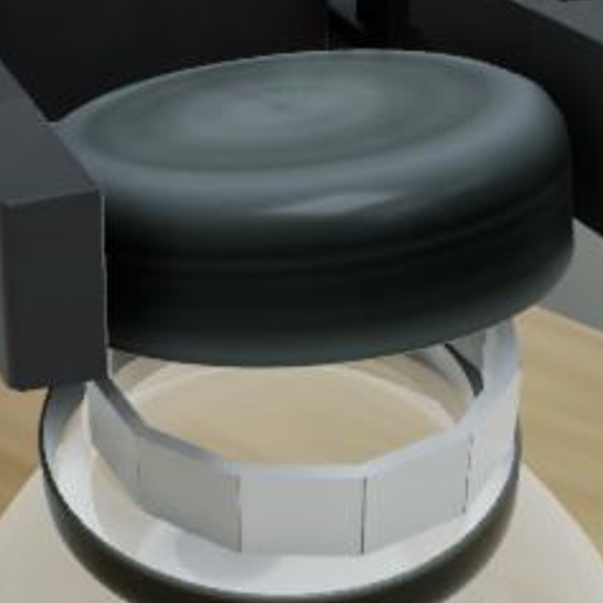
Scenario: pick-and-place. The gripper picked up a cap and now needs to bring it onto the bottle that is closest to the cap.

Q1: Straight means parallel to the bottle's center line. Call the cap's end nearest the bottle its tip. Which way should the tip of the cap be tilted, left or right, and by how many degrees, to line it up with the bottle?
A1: Left, 4 degrees

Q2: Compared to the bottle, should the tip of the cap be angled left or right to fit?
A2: Left.

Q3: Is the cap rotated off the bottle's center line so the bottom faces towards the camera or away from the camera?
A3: Towards

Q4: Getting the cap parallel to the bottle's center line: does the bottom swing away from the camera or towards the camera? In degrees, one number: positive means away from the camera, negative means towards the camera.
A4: 17
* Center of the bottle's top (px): x=291, y=331
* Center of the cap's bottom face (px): x=289, y=261
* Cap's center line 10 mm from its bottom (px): x=281, y=144
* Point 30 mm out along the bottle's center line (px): x=290, y=19
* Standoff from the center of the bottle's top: 8.0 mm
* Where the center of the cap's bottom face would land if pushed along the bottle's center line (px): x=290, y=335
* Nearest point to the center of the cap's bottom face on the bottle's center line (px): x=291, y=257
